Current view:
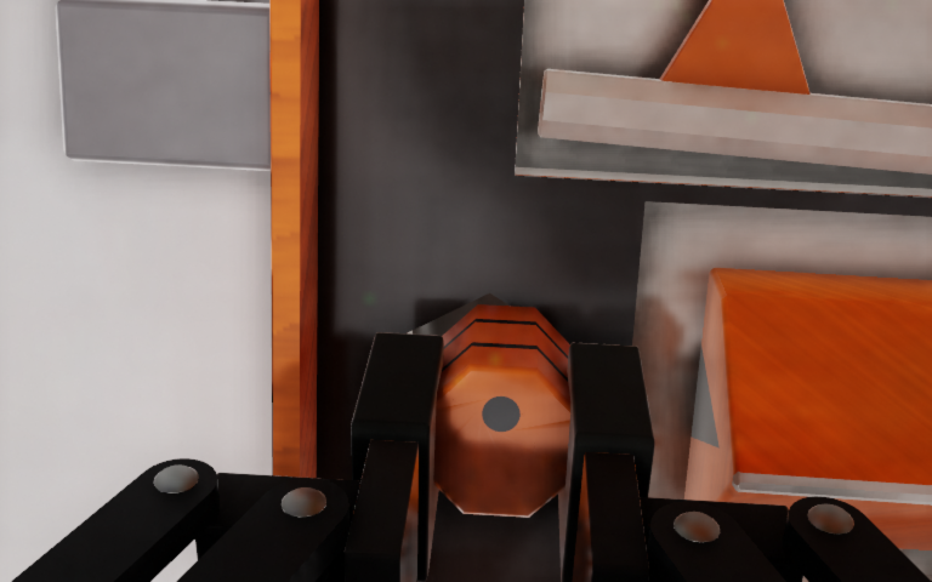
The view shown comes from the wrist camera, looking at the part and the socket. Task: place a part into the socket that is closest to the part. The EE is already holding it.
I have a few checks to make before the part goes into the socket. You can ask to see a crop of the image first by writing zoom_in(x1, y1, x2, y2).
zoom_in(270, 150, 680, 560)
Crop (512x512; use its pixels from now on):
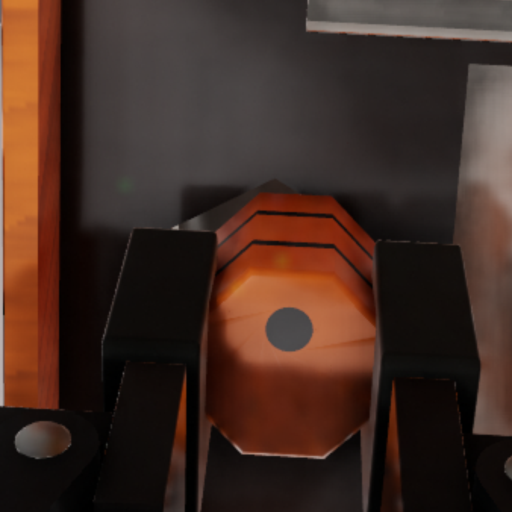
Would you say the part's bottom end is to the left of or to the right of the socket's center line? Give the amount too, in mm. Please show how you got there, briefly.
Leading end at [291, 273], socket at [269, 289]
Gap along the axis ≈ 1.0 mm
Pushed straight in, it lands at [292, 269]
Its miss has a component of 20.3 px to the right
Scale that way ≈ 11.14 px/mm
Offset = 20.3 / 11.14 = 1.8 mm
Answer: 1.8 mm right
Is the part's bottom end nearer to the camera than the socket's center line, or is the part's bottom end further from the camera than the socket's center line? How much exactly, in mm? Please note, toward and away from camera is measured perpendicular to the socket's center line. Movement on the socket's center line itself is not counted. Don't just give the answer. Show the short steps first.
Leading end at [291, 273], socket at [269, 289]
Gap along the axis ≈ 1.0 mm
Pushed straight in, it lands at [292, 269]
Its miss has a component of 21.9 px nearer to the camera
Scale that way ≈ 10.49 px/mm
Offset = 21.9 / 10.49 = 2.1 mm
Answer: 2.1 mm nearer
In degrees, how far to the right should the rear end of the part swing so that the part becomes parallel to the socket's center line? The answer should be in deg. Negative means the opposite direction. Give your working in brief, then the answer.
Leading end at [291, 273]
20 mm back along its center line: [287, 362]
If it were straight, that would be at [284, 364]
The difference has a component of 2.7 px to the right
At about 13.42 px/mm, that's 2.7 / 13.42 = 0.2 mm
Its rear end leans asin(0.2 / 20) = 1° that way, so its leading end points to the left
Answer: -1
